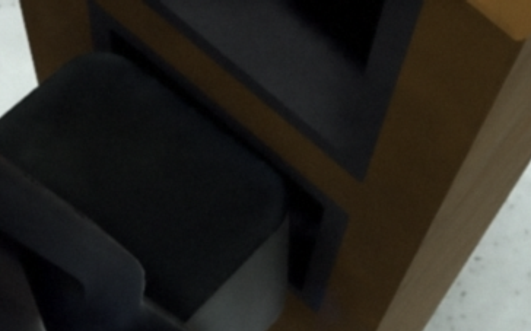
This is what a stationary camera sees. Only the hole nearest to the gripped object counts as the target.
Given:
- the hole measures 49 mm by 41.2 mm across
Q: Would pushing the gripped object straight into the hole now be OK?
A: Not yet. Twist the gripped object 5° clockwise, as seen from its rear end. Then guide it straight in.
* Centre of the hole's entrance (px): (213, 170)
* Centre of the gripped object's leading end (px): (210, 172)
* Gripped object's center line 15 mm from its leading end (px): (154, 225)
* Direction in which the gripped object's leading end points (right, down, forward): [0.62, -0.70, 0.36]
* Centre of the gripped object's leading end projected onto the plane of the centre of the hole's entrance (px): (213, 169)
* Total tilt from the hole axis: 0°
